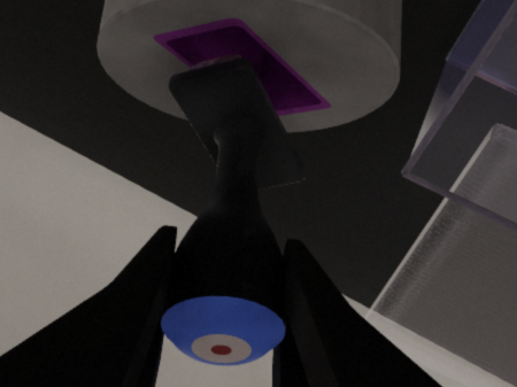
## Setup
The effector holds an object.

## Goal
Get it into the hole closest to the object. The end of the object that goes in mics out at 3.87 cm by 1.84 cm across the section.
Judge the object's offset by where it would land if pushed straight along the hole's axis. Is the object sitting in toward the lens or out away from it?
out
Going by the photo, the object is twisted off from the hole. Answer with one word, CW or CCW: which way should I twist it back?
CCW
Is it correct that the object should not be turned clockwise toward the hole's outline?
Yes
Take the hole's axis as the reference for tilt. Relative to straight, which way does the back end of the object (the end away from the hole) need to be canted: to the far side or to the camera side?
Far side
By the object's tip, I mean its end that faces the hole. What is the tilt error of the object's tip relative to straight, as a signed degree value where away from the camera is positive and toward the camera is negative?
+20°
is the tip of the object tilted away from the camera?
yes
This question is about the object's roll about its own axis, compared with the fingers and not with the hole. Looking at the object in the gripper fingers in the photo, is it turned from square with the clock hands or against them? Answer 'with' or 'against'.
against
